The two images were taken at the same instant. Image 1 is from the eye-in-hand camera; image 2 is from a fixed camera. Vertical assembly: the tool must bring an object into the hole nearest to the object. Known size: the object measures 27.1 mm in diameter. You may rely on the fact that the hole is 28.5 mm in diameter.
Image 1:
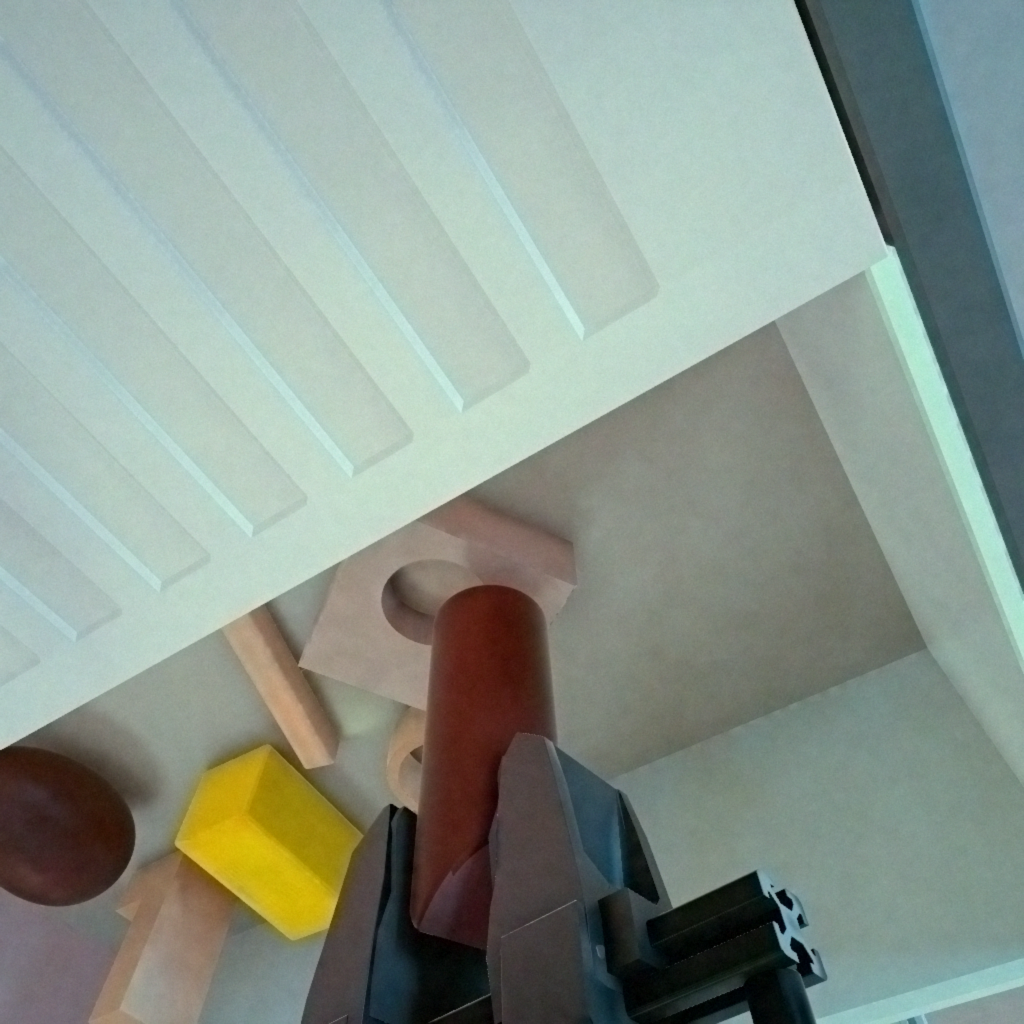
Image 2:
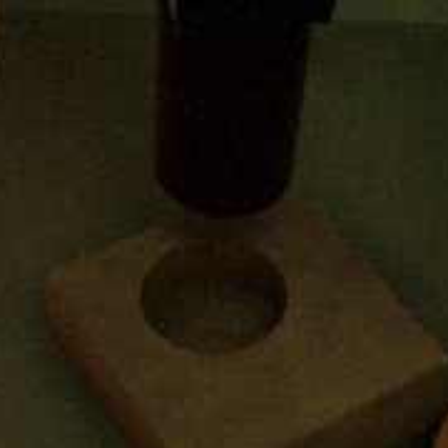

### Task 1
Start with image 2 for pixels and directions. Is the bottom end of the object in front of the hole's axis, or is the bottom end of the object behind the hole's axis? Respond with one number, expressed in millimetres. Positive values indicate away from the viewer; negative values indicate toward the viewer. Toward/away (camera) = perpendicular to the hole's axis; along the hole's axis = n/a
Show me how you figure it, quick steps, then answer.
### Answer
Image 2: leading end at (223, 165), hole at (214, 295)
Image 1: leading end at (490, 627), hole at (435, 603)
Let g be the gap along the axis, d the offset away from image 2's camera, and s the offset to the right in image 2
s ≈ 2.6 mm
In image 2 it looks 24.6 mm out along the axis: 0.64 g + 0.77 d - 0.01 s = 24.6
In image 1 it looks 3.7 mm out along the axis: 0.61 g - 0.55 d + 0.57 s = 3.7
Solving: g = 18.6 mm, d = 16.6 mm
Answer: +16.6

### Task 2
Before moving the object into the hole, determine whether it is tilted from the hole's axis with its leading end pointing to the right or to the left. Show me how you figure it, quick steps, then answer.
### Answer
Leading end at (223, 165)
30 mm back along its center line: (231, 45)
If it were straight, that would be at (219, 44)
The difference has a component of 12.4 px to the right
At about 5.77 px/mm, that's 12.4 / 5.77 = 2.1 mm
Its tail end leans asin(2.1 / 30) = 4° that way, so its leading end points to the left
Answer: Left

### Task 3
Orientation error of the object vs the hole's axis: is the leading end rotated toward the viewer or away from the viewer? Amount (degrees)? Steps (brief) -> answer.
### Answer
Leading end at (223, 165)
30 mm back along its center line: (231, 45)
If it were straight, that would be at (219, 44)
The difference has a component of 1.6 px toward the viewer
At about 3.83 px/mm, that's 1.6 / 3.83 = 0.4 mm
Its tail end leans asin(0.4 / 30) = 1° that way, so its leading end points away from the viewer
Answer: Away, 1°

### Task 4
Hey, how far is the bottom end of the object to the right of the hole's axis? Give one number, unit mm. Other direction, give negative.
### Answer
+2.6

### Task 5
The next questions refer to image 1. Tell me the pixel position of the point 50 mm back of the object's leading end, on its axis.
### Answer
(491, 811)

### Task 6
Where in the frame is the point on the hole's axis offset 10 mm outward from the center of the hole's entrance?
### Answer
(432, 628)

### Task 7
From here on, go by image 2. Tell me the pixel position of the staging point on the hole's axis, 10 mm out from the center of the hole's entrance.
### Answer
(212, 261)

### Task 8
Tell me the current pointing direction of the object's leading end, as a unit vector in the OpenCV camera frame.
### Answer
[-0.18, 0.58, 0.80]

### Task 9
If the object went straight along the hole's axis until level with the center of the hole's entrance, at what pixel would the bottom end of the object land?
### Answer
(224, 231)

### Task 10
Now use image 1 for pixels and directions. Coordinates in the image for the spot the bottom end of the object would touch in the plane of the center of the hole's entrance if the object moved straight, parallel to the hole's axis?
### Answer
(492, 581)

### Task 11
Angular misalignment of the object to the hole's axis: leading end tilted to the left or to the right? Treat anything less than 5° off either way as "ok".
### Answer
ok
